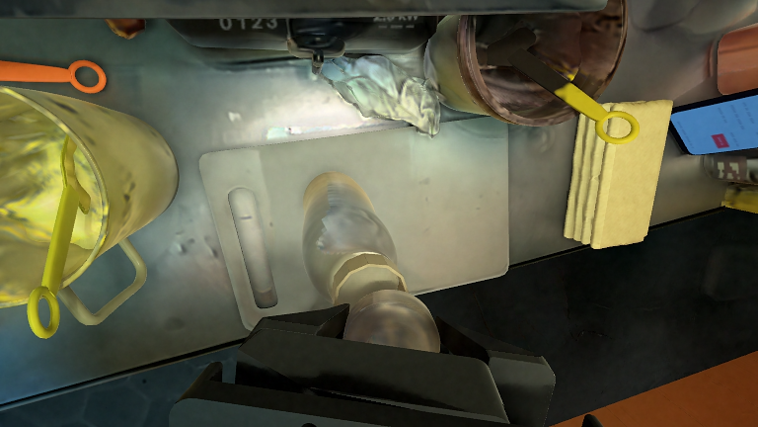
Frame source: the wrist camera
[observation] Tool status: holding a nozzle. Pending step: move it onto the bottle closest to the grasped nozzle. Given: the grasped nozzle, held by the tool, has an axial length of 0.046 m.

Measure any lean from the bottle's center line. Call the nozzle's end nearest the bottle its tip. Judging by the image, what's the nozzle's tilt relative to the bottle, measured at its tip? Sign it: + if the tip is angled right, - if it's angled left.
12°
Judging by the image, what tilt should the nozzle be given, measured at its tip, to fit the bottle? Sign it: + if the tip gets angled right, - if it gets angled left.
-12°
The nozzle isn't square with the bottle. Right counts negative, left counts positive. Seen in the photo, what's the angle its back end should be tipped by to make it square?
-12°
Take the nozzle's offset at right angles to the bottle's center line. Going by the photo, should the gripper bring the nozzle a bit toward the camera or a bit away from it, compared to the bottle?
A bit toward the camera, 13 mm.
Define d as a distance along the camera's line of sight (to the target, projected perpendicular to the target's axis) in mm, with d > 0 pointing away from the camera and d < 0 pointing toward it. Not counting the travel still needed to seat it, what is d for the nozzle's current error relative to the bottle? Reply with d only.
13
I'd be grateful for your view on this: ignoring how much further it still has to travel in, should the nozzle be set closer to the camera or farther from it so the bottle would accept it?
closer
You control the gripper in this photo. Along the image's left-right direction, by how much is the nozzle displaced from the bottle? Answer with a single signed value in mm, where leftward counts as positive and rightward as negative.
-3 mm
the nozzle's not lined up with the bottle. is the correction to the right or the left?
to the left
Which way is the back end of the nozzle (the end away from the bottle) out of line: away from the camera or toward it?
Toward it
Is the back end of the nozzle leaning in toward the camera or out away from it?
toward
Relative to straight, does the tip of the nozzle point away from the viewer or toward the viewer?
away
